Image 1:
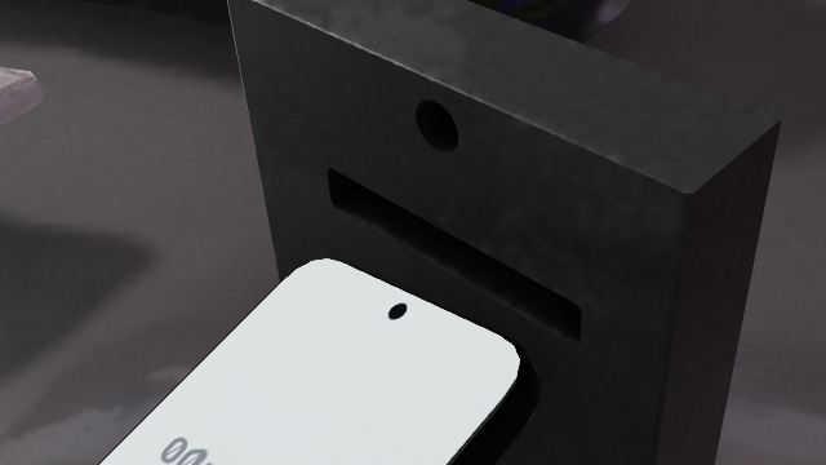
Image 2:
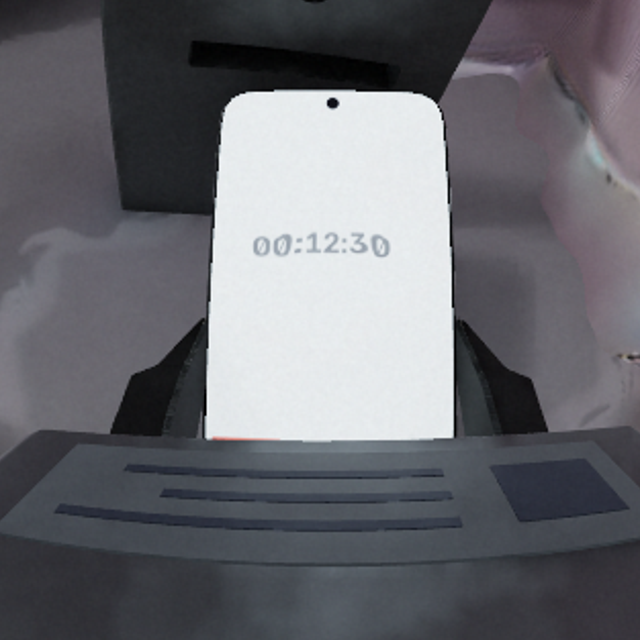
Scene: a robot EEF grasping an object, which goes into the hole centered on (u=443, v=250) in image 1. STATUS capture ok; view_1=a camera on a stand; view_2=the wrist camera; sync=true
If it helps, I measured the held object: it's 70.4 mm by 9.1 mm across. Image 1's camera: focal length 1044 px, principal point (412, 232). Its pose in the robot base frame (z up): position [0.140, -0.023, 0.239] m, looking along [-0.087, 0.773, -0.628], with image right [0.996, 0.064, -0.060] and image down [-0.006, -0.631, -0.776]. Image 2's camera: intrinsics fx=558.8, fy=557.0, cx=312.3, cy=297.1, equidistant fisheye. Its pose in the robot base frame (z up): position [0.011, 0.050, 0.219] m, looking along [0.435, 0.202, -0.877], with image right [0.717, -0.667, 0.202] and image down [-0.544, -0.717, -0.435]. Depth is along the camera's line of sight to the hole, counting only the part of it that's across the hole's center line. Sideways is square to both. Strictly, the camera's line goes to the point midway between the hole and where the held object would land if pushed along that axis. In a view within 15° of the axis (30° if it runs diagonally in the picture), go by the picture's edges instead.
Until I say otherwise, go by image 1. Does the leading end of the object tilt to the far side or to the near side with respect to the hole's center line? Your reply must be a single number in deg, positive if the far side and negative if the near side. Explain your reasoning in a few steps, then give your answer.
If it were straight, the object would be seen about 60° from end-on
It's seen about 73° from end-on
Its back end leans 73 - 60 = 13° to the far side, so its leading end points to the near side
=> -13
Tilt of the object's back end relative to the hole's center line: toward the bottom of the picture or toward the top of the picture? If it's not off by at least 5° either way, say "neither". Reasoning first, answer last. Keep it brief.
Leading end at (427, 305)
30 mm back along its center line: (324, 418)
If it were straight, that would be at (314, 391)
The difference has a component of 28.4 px toward the bottom of the picture
At about 5.44 px/mm, that's 28.4 / 5.44 = 5.2 mm
Its back end leans asin(5.2 / 30) = 10° that way, so its leading end points toward the top of the picture
=> Down
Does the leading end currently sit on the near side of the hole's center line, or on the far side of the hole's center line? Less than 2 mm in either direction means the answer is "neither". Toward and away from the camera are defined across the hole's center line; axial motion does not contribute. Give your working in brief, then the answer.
Image 1: leading end at (427, 305), hole at (443, 250)
Image 2: leading end at (332, 94), hole at (295, 63)
Let g be the gap along the axis, d the offset away from image 1's camera, and s the offset downward in image 1
s ≈ 7.1 mm
In image 1 it looks 8.8 mm out along the axis: 0.84 g + 0.54 d - 0.01 s = 8.8
In image 2 it looks 11.4 mm across the axis (right is positive): -0.78 d + 0.63 s = 11.4
Solving: g = 16.3 mm, d = -8.9 mm
=> Near side
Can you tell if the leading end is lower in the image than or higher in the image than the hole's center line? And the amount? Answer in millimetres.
Lower, 7.1 mm
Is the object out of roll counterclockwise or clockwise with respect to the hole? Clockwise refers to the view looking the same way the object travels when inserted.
Counterclockwise
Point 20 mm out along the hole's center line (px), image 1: (376, 299)
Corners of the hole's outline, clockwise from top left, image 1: (326, 165), (582, 307), (579, 349), (331, 204)
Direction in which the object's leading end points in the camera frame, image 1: [0.65, -0.68, 0.34]
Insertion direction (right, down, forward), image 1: [0.70, -0.48, 0.53]
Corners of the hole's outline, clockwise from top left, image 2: (188, 40), (402, 66), (392, 89), (187, 66)
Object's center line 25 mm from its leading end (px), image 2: (332, 164)
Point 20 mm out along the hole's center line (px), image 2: (297, 103)
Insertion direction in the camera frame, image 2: [-0.04, -0.90, 0.44]
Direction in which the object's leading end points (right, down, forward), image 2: [0.02, -0.98, 0.18]
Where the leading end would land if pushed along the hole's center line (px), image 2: (329, 62)
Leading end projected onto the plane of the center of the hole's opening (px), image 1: (482, 263)
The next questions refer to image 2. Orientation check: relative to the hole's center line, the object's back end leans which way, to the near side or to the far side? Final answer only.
Far side
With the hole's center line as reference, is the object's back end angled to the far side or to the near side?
Far side
